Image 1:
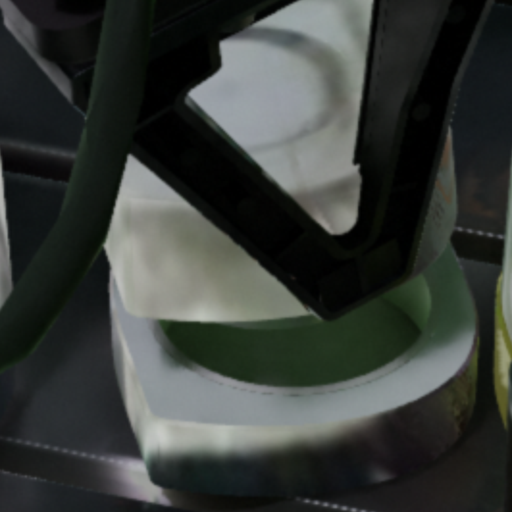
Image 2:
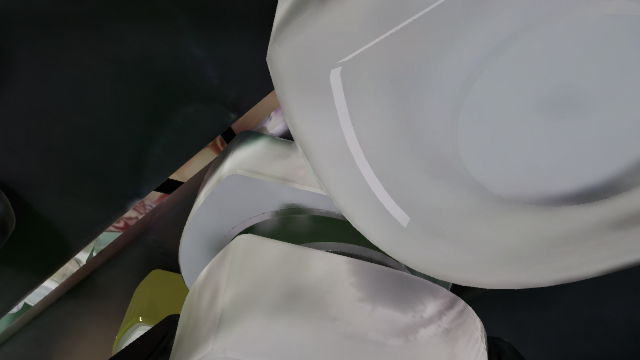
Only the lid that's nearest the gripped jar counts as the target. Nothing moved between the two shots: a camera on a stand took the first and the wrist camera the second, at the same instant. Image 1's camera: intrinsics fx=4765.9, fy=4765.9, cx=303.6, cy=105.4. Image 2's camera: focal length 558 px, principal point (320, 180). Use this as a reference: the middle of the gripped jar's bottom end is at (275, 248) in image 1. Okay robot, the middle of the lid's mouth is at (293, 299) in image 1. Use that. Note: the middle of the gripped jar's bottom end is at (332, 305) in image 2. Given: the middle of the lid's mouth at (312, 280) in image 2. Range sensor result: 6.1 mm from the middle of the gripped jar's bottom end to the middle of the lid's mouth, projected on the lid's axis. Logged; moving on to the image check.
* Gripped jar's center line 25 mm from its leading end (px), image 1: (265, 102)
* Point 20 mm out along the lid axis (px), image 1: (292, 183)
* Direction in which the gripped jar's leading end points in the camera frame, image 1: [0.05, 0.80, 0.59]
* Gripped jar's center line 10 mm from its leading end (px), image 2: (329, 350)
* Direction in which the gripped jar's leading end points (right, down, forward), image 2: [0.08, -0.63, 0.77]
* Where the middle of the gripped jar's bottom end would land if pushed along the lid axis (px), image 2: (334, 280)
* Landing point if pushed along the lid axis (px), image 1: (276, 283)
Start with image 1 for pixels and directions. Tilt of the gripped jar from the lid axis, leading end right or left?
Right
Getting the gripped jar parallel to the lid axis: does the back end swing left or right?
Right
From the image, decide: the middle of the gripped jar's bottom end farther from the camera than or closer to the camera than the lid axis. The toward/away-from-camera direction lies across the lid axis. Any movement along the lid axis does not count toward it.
Farther
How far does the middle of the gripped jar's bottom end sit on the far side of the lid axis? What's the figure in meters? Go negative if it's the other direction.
0.0038
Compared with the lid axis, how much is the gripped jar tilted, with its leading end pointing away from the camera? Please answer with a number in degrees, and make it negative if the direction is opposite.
1
